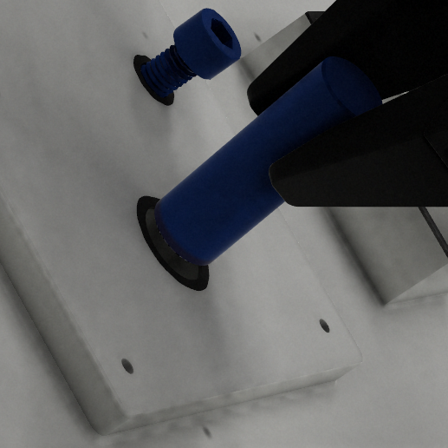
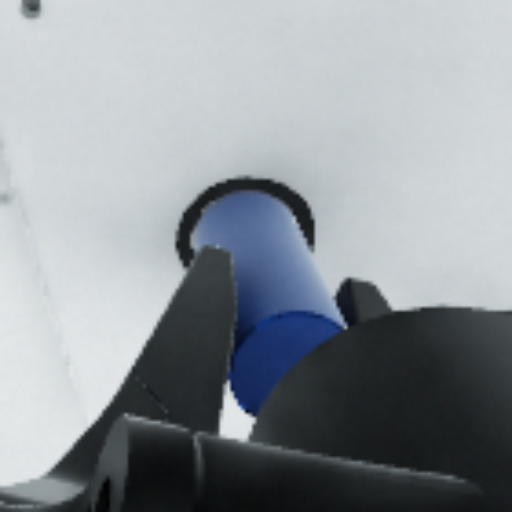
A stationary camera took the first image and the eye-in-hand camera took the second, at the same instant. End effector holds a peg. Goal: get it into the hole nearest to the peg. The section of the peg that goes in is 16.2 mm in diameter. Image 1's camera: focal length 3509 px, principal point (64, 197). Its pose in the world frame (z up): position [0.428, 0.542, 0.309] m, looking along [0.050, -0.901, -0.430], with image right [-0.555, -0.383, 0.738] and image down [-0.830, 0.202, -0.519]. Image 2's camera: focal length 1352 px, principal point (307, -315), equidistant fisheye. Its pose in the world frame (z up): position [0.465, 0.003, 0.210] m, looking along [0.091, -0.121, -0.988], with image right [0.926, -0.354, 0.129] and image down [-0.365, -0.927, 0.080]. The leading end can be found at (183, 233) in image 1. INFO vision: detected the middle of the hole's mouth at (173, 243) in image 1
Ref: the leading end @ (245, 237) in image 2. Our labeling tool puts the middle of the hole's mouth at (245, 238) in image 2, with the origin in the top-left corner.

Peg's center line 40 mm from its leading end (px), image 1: (318, 118)
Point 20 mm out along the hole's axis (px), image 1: (249, 191)
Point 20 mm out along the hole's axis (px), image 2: (257, 301)
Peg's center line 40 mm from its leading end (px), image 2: (283, 338)
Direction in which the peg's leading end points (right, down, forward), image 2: [-0.16, 0.07, 0.98]
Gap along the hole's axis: 4.0 mm
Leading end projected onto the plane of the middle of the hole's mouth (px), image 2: (243, 226)
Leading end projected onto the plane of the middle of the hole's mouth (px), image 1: (168, 243)
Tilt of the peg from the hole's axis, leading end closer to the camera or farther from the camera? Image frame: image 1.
Farther
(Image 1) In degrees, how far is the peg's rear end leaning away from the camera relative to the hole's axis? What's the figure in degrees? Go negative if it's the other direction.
-7
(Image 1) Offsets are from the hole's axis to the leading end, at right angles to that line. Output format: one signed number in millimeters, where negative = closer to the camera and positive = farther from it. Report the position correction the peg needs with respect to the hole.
2.2
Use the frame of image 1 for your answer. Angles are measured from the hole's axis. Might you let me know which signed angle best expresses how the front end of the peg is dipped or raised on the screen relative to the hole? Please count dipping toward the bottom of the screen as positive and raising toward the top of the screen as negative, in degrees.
+5°
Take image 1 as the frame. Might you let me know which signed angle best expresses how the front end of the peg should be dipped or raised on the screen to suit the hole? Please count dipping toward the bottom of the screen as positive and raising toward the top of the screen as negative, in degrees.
-5°
